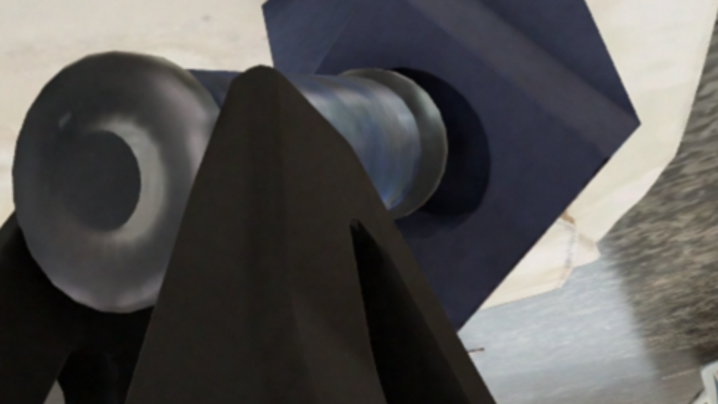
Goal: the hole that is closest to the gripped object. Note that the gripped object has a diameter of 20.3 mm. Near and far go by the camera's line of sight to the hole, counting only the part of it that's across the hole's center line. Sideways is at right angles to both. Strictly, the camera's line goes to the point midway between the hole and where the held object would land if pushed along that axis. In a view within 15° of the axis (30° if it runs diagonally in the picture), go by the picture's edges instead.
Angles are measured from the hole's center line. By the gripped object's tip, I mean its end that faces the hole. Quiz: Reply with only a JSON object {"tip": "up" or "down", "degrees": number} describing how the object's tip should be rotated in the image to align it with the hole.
{"tip": "up", "degrees": 6}
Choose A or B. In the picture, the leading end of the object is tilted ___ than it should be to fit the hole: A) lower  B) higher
A
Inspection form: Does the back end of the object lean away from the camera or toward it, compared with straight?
The back end leans 7° toward the camera.
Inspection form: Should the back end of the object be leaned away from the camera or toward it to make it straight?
The back end should be leaned 7° away from the camera.
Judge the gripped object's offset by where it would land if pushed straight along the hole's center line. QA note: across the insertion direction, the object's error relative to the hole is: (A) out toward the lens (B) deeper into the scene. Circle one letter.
B
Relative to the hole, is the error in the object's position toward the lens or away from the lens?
Away from the lens
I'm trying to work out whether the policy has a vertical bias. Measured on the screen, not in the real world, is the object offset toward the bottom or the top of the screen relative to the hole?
Top
